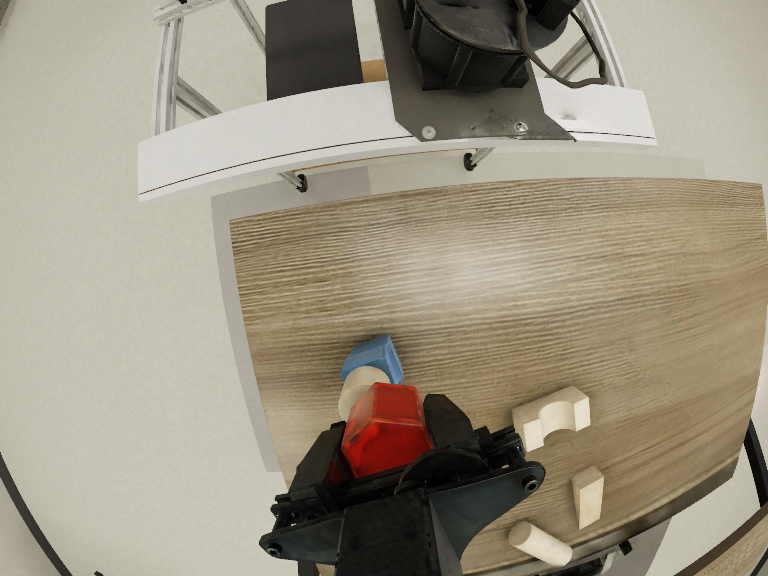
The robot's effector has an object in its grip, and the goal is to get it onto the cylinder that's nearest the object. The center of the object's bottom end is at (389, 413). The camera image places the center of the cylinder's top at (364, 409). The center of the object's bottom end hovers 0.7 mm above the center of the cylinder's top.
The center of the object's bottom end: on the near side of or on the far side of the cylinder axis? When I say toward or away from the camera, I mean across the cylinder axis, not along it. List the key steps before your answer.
Leading end at (389, 413), cylinder at (364, 409)
Gap along the axis ≈ 0.7 mm
Pushed straight on, it lands at (389, 413)
Its miss has a component of 3.0 px to the far side
Scale that way ≈ 1.67 px/mm
Offset = 3.0 / 1.67 = 1.8 mm
Answer: far side
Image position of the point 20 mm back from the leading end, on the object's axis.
(389, 432)
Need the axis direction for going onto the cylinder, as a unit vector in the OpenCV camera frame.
[0.00, -0.10, 1.00]
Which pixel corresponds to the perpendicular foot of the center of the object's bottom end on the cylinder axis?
(364, 409)
